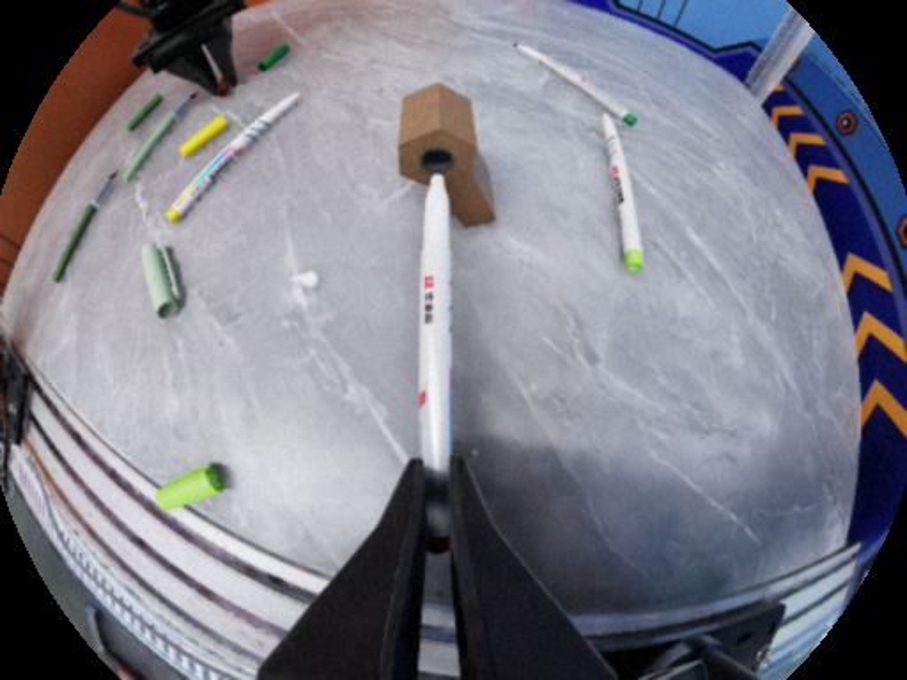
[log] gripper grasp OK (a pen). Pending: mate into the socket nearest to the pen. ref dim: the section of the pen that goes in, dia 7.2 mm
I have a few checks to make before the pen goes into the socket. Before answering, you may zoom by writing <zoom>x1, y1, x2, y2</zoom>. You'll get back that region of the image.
<zoom>350, 90, 530, 270</zoom>
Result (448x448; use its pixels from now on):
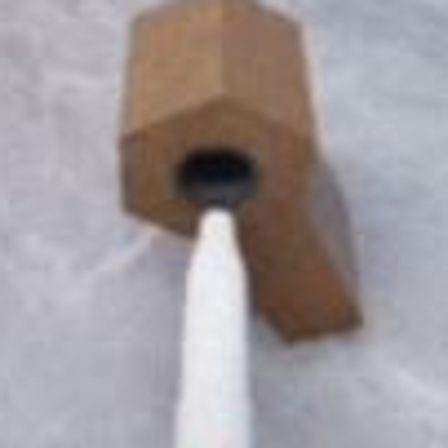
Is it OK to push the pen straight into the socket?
Not yet. Tilt the pen's rear end 2 deg right and 11 deg to the near side, pivoting on its leading end. Move the pen 2.8 mm to the near side. Then slide it straight in.
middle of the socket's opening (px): [215, 177]
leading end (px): [218, 197]
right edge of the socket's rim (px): [254, 176]
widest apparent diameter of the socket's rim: 78 px
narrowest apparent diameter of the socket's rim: 55 px
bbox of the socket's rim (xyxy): [176, 149, 254, 204]
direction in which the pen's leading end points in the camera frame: [0.00, -1.00, 0.10]
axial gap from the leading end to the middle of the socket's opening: 1.4 mm
